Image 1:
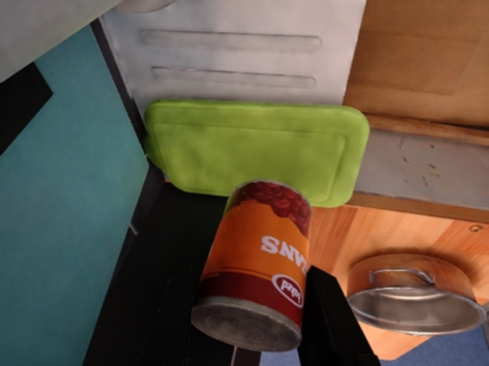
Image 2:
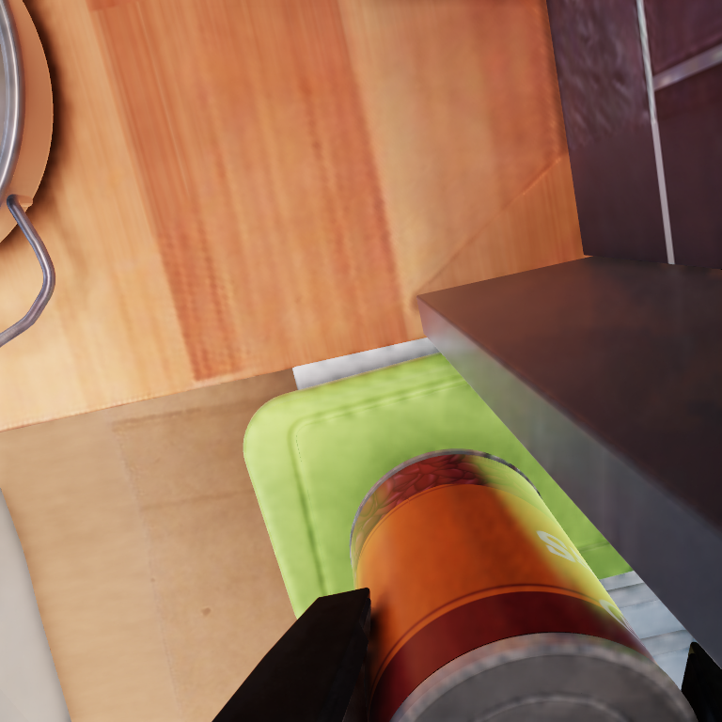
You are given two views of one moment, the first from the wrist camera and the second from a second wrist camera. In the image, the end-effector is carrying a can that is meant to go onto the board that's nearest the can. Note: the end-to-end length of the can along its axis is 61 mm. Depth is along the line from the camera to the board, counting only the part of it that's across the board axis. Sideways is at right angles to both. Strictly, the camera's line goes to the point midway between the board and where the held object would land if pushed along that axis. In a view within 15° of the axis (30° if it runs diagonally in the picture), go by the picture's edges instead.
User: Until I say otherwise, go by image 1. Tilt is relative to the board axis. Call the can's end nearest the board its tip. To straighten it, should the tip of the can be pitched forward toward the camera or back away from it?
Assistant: The tip should be pitched forward toward the camera.

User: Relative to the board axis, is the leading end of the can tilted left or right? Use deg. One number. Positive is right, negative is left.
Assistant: +1

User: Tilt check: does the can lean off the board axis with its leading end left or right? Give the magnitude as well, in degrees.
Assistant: Right, 1 degree

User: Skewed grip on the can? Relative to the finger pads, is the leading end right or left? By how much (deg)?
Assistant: Right, 18 degrees
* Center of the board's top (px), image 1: (243, 163)
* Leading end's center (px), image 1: (269, 209)
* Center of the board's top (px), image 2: (505, 478)
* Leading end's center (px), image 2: (449, 540)
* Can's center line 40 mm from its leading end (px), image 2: (497, 671)
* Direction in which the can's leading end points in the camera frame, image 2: [-0.07, -0.27, 0.96]
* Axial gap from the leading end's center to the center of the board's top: 29 mm
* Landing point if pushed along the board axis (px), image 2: (430, 489)
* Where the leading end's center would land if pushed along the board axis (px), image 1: (276, 169)
